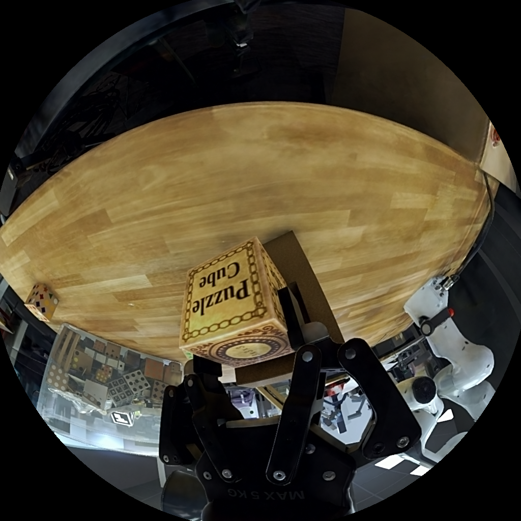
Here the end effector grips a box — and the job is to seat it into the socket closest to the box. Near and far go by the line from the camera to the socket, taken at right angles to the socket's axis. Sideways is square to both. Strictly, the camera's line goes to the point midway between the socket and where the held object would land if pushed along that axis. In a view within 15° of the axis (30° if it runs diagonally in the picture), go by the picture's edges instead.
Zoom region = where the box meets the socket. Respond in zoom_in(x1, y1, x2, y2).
zoom_in(200, 210, 390, 400)
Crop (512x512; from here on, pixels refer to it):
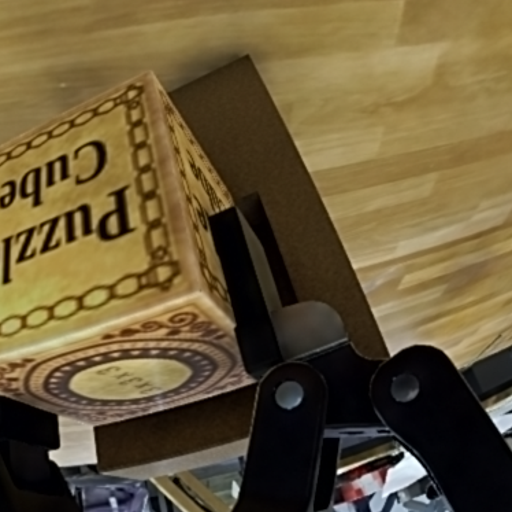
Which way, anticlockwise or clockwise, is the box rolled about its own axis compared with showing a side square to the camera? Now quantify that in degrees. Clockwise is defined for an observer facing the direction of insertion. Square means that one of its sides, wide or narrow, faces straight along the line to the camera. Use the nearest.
clockwise, 36°
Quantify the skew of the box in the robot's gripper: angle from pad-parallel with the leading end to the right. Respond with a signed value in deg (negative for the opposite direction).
0
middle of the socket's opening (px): (196, 302)
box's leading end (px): (165, 309)
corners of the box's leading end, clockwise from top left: (78, 258), (231, 195), (284, 372), (92, 427)
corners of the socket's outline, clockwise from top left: (105, 255), (257, 190), (318, 359), (125, 421)
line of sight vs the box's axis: 33°
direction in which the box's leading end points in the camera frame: [0.43, 0.61, 0.67]
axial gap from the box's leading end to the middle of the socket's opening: 10.7 mm
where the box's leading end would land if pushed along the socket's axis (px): (180, 321)
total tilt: 1°
